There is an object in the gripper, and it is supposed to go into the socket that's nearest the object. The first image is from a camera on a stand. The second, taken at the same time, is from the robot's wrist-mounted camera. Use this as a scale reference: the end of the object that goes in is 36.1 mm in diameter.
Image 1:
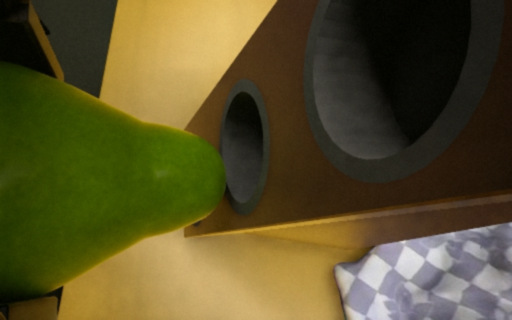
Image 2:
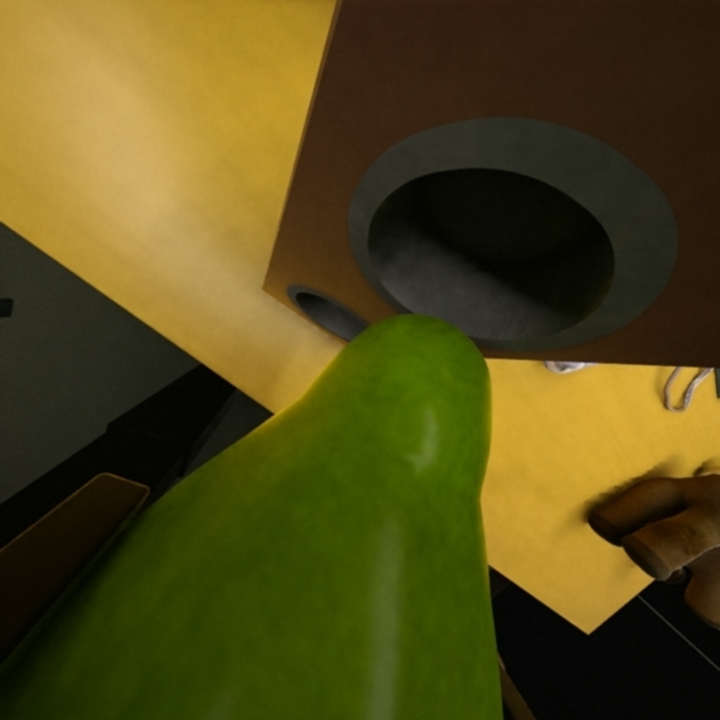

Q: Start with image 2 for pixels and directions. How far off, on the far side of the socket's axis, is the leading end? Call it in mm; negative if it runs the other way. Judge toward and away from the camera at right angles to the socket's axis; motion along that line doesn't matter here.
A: +13.4
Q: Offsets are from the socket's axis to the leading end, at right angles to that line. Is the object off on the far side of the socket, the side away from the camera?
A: Yes
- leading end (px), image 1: [222, 177]
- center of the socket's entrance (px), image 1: [240, 147]
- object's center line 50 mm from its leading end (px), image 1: [62, 182]
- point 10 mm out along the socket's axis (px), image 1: [211, 147]
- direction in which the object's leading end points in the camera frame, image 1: [0.91, -0.01, 0.41]
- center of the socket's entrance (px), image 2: [461, 282]
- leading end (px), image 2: [437, 329]
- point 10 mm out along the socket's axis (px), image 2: [437, 330]
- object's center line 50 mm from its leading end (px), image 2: [327, 554]
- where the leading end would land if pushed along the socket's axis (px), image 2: [443, 317]
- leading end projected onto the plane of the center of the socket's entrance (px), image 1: [231, 177]
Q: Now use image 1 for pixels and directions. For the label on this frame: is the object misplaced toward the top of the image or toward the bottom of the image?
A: Bottom
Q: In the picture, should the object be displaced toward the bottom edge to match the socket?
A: No
